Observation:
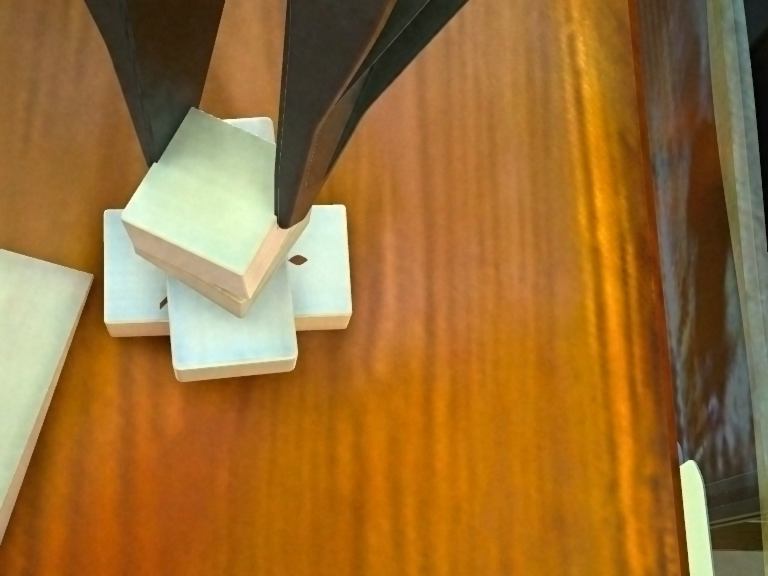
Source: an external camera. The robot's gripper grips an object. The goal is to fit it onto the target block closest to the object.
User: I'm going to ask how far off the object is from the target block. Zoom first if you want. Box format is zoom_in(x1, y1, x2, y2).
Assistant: zoom_in(30, 80, 360, 410)
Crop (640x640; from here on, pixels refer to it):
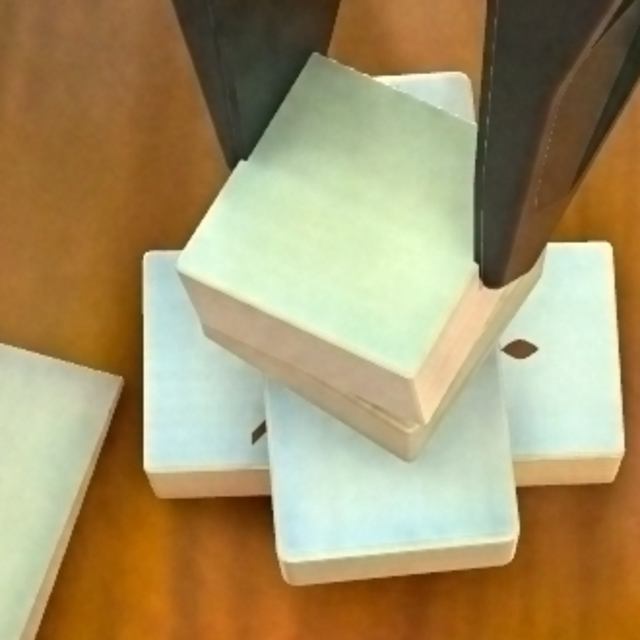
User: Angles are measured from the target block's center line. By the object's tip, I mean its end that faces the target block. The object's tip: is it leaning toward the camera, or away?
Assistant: toward
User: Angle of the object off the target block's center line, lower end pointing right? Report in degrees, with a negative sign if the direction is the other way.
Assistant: 6
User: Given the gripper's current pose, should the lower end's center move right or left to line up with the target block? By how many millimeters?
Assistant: Left, 0.2 mm
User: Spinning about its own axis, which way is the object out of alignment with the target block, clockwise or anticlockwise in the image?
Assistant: It's out anticlockwise.
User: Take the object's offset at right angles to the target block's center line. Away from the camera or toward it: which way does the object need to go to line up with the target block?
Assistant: away
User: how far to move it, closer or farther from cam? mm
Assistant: farther, 3.0 mm
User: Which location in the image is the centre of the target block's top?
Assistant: [373, 261]
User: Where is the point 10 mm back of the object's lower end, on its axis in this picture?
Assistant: [364, 227]
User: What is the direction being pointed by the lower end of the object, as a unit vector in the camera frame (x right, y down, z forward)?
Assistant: [-0.01, 0.36, 0.93]
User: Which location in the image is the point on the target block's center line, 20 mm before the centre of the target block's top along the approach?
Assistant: [371, 199]
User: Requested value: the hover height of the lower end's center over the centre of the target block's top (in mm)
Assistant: 6.9 mm
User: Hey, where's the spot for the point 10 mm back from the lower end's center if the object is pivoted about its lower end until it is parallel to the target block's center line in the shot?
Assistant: [374, 235]
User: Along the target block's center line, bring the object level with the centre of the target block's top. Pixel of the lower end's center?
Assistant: [376, 286]
